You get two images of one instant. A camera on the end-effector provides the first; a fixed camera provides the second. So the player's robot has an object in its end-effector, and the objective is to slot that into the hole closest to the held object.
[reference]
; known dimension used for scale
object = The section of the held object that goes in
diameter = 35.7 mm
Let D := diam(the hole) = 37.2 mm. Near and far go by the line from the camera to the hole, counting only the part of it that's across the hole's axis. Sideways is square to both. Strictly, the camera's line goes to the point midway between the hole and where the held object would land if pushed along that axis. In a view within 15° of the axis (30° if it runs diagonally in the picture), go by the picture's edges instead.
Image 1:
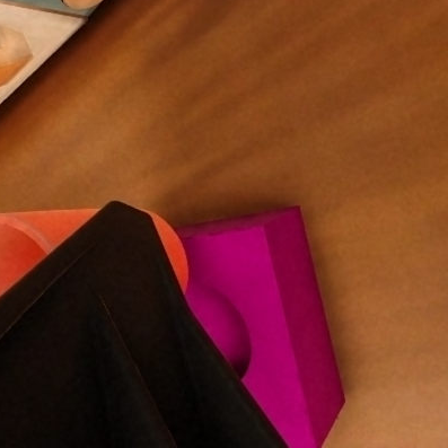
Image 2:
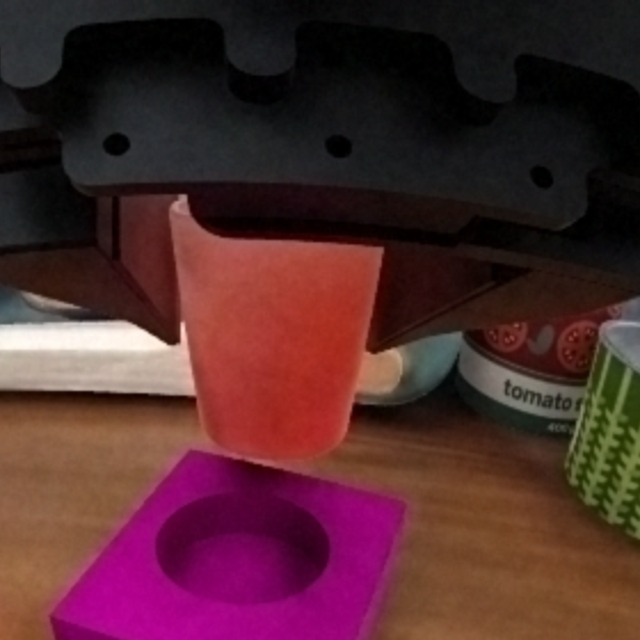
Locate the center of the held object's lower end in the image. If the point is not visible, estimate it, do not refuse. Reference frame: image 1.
[141, 263]
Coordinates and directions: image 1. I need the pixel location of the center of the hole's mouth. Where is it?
[192, 336]
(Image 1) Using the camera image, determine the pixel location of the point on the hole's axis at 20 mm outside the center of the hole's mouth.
[158, 362]
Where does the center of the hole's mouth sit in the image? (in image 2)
[242, 542]
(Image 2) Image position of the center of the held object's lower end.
[273, 430]
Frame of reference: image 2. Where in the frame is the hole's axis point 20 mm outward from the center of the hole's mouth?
[243, 463]
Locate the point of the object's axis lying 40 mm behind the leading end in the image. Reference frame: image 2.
[276, 261]
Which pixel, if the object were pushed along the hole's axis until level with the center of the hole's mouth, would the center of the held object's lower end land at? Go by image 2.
[272, 474]
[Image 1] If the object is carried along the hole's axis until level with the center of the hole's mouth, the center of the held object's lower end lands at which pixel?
[163, 253]
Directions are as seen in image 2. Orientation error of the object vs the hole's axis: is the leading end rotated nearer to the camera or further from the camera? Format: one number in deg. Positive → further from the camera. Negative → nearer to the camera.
-2
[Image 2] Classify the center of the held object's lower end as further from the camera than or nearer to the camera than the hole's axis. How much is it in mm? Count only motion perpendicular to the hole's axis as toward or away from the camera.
further, 26 mm
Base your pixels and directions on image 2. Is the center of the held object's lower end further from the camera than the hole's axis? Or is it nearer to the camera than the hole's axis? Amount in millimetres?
further, 26 mm
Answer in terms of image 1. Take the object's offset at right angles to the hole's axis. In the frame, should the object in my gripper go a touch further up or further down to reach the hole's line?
down
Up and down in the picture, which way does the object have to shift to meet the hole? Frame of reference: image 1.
Down
